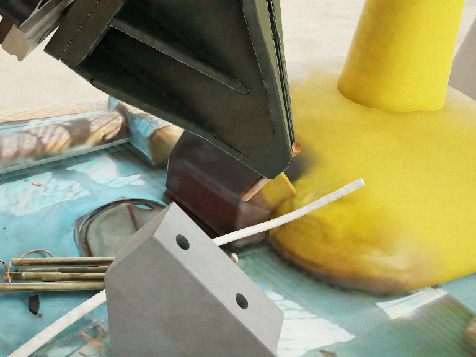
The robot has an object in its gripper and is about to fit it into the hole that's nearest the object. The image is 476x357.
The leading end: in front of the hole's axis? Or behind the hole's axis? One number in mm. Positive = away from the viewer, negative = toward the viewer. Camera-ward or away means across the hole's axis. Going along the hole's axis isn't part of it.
+7
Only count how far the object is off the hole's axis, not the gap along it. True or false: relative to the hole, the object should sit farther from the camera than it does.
False
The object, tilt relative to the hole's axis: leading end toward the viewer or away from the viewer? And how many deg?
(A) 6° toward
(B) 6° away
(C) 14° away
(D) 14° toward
C
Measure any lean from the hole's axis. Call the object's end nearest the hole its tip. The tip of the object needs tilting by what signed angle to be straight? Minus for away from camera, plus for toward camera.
+14°
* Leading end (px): [244, 197]
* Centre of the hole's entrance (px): [182, 242]
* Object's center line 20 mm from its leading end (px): [275, 167]
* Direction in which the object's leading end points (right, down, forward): [-0.56, 0.56, 0.62]
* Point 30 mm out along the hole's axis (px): [238, 197]
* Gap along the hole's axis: 28 mm
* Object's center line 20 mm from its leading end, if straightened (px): [283, 166]
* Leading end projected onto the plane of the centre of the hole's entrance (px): [192, 238]
